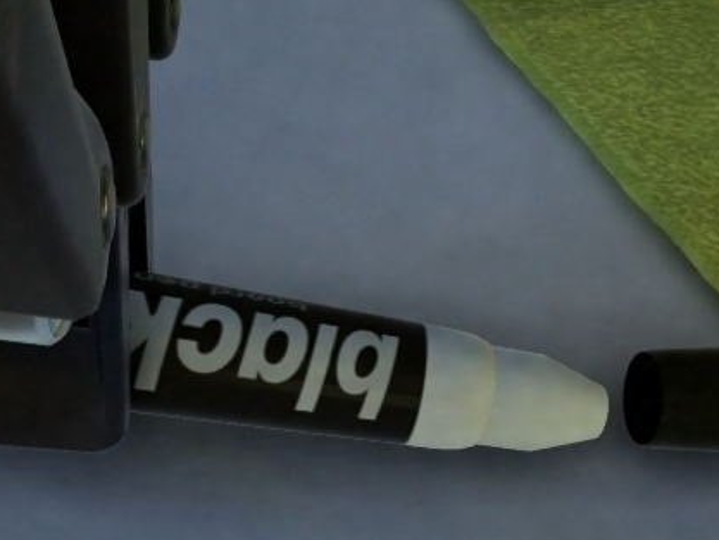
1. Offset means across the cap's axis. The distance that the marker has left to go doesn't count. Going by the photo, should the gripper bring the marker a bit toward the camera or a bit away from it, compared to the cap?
A bit away from the camera, 1.9 mm.

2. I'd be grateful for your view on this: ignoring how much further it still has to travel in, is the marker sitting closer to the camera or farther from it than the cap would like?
closer

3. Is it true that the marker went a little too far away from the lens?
No

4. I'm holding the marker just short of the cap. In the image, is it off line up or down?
down

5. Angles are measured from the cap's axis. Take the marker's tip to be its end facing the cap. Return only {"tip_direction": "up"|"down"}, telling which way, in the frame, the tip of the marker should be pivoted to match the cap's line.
{"tip_direction": "up"}
